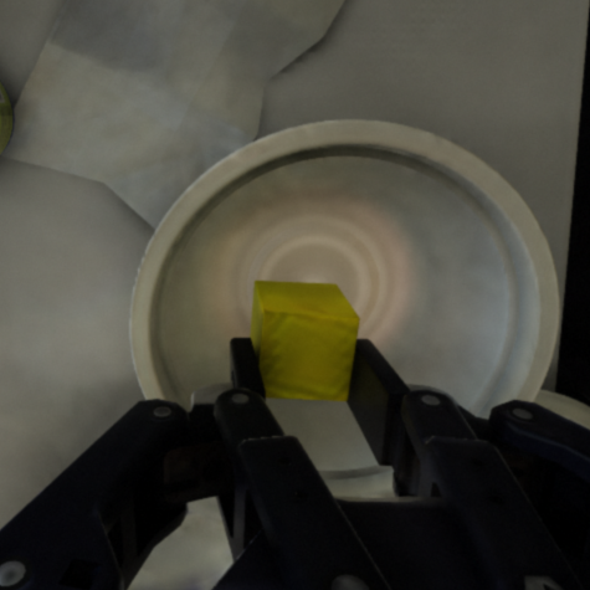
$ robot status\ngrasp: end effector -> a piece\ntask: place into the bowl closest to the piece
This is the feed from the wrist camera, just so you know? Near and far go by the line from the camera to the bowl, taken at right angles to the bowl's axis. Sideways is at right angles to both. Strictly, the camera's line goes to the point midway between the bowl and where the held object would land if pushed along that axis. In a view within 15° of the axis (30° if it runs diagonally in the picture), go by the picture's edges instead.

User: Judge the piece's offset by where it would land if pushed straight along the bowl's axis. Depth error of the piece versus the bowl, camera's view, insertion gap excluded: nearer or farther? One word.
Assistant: nearer
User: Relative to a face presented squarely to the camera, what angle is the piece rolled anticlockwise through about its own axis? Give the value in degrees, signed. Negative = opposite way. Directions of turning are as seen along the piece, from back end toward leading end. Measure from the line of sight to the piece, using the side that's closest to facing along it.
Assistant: -24
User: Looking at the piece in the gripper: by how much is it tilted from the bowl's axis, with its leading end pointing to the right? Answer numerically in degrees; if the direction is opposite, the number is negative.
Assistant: -1
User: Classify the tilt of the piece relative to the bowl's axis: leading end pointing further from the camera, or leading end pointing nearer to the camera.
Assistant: Nearer
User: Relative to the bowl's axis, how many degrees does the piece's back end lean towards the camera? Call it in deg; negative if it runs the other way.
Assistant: -2
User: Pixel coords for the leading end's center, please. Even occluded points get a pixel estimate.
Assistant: (291, 319)
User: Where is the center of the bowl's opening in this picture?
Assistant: (339, 336)
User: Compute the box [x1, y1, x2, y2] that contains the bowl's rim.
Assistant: [152, 145, 534, 493]
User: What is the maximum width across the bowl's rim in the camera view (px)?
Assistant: 386 px
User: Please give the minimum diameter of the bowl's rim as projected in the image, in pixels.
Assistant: 345 px
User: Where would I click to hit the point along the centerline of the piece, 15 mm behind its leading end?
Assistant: (298, 338)
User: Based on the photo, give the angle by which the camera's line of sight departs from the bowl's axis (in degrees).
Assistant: 28°
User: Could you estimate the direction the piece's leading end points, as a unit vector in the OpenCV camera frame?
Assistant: [0.01, -0.30, 0.95]
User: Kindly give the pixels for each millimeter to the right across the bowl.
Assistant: 2.8
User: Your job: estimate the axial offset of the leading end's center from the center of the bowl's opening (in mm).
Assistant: 2.8 mm
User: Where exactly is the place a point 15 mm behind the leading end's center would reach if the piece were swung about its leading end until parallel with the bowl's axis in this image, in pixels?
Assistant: (297, 337)
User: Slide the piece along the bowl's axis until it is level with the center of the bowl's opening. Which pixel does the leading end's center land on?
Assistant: (290, 316)
